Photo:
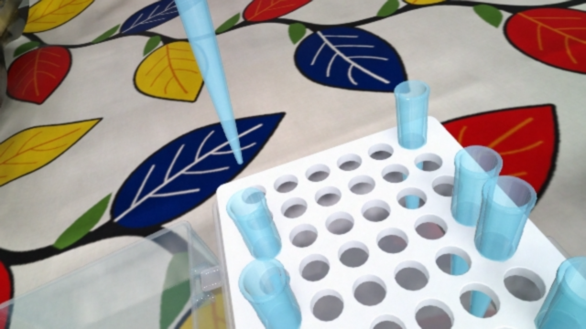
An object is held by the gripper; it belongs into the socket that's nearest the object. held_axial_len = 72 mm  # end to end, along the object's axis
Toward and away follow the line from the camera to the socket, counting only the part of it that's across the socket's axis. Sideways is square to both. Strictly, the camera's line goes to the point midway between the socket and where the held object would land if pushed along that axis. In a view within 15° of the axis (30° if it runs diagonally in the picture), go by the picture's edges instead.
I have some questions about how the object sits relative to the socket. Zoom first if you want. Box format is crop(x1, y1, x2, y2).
crop(100, 60, 290, 250)
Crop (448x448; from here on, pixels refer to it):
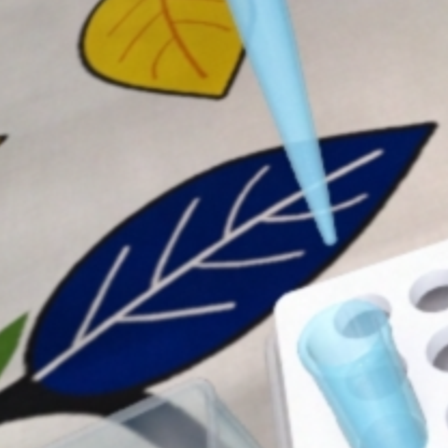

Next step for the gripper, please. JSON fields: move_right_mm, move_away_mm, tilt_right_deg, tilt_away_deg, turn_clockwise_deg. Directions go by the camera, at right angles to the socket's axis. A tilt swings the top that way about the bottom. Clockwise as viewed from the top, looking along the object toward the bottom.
{"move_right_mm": -0.1, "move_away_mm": -1.6, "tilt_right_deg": -5, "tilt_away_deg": -8, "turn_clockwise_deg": 0}

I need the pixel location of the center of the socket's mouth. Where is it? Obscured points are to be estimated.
[361, 314]

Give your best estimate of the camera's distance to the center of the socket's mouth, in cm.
12.0 cm

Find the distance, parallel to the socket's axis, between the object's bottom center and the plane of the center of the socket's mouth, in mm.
12.6 mm

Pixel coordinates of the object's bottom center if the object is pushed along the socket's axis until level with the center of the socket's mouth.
[359, 306]

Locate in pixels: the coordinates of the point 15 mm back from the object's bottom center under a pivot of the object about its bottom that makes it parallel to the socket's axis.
[290, 148]
